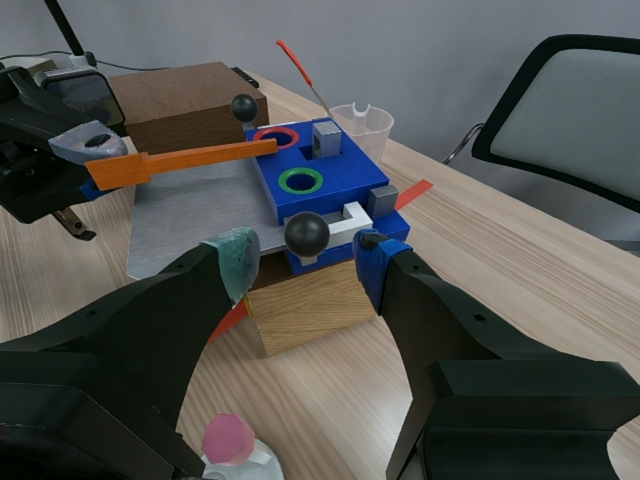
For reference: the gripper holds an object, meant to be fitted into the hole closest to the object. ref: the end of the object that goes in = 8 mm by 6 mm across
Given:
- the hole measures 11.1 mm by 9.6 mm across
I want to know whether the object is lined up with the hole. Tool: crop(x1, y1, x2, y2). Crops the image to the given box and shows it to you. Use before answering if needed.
crop(220, 70, 350, 200)
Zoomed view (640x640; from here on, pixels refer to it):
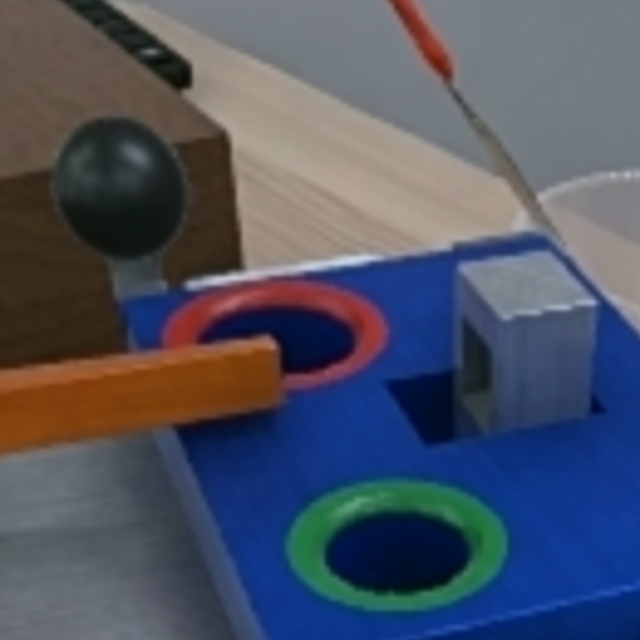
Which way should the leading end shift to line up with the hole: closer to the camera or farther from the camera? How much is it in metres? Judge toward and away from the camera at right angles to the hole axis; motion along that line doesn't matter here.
closer, 0.0030 m
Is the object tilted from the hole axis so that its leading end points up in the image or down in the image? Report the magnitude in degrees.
0 degrees
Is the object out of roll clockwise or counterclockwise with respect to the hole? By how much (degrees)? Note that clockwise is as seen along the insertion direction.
Unclear from this view: probably between 9 degrees counterclockwise and 45 degrees counterclockwise. A closer look or another angle would help.
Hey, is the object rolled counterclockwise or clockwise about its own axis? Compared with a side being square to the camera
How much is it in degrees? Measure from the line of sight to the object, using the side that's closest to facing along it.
Unclear from this view: probably between 32 degrees clockwise and 4 degrees counterclockwise. I'd look again from closer, or from another side.
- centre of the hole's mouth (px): (476, 374)
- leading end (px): (279, 370)
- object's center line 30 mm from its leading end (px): (51, 408)
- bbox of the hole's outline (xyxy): [463, 318, 490, 429]
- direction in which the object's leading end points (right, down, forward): [0.92, -0.26, 0.28]
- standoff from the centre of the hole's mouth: 0.0265 m
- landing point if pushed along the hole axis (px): (464, 339)
